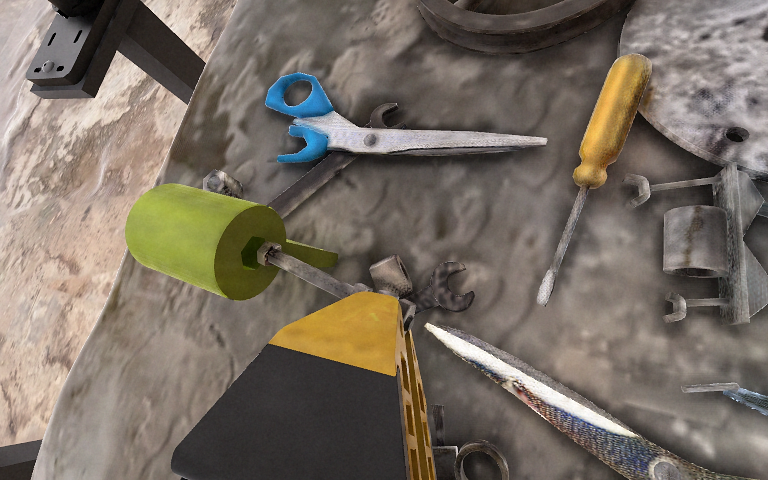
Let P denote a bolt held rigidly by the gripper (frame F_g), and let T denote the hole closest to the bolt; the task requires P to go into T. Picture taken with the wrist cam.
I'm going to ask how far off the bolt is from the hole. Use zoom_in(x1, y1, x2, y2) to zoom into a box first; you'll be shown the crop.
zoom_in(200, 170, 360, 330)
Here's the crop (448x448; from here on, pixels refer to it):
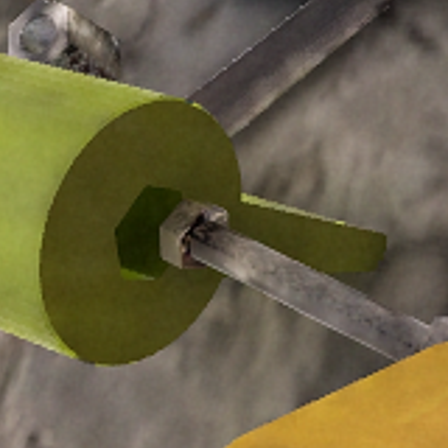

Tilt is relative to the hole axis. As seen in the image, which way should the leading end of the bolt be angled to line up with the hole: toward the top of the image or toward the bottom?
bottom

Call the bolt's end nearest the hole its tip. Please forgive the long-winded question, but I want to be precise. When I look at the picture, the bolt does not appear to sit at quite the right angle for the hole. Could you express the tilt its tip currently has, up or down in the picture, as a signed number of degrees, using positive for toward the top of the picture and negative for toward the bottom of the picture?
+7.6°

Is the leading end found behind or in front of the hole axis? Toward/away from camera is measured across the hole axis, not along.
behind

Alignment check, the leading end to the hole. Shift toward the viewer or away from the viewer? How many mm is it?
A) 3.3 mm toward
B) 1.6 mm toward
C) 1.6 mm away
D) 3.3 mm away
A
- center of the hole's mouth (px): (152, 233)
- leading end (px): (185, 229)
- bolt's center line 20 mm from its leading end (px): (288, 281)
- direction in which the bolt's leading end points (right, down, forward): [-0.86, -0.35, 0.38]
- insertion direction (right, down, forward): [-0.90, -0.23, 0.38]
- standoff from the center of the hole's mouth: 2.7 mm
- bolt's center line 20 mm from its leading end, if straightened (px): (294, 263)
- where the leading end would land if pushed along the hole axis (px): (171, 225)
